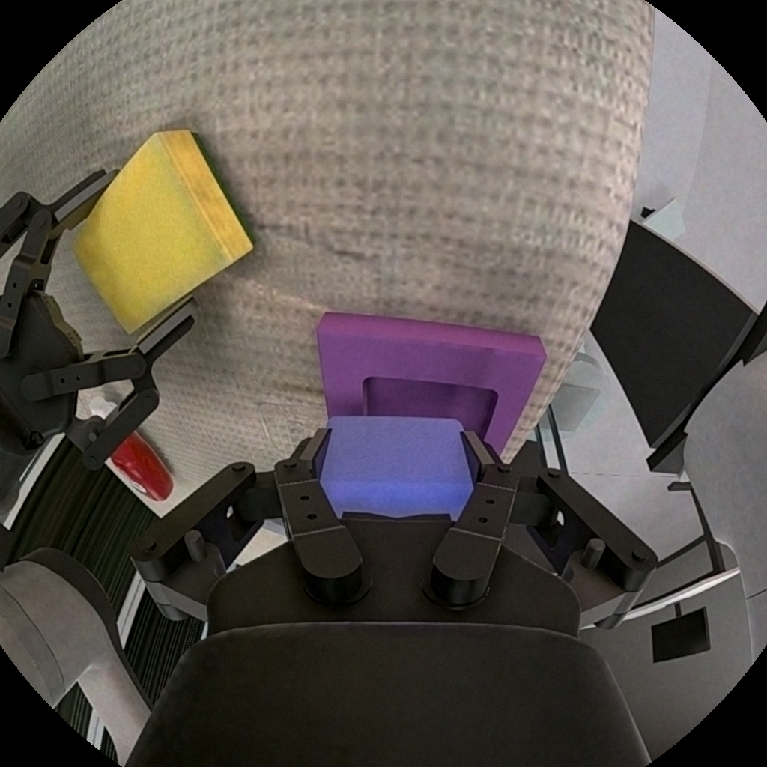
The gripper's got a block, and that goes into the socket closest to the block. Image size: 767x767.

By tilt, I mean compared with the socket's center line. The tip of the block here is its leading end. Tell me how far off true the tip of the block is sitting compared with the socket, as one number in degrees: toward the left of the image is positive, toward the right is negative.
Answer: 6°
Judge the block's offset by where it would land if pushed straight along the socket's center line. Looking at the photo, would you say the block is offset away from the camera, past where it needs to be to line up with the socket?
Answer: Yes
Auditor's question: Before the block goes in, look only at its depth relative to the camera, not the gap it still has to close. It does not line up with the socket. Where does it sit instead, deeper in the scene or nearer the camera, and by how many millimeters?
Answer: Deeper in the scene, 12.3 mm
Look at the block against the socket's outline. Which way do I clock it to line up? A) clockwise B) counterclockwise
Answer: A
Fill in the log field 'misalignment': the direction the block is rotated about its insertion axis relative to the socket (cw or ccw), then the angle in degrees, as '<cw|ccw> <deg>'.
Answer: ccw 2
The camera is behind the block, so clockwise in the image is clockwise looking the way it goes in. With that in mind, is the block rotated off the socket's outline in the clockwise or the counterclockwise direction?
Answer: It's rotated off in the counterclockwise direction.
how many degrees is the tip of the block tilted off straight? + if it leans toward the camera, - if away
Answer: -11°
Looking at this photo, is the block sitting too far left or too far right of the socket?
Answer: It's sitting too far left.
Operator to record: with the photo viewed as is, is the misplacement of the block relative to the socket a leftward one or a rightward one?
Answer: Leftward
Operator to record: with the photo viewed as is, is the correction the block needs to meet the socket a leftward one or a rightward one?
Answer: Rightward
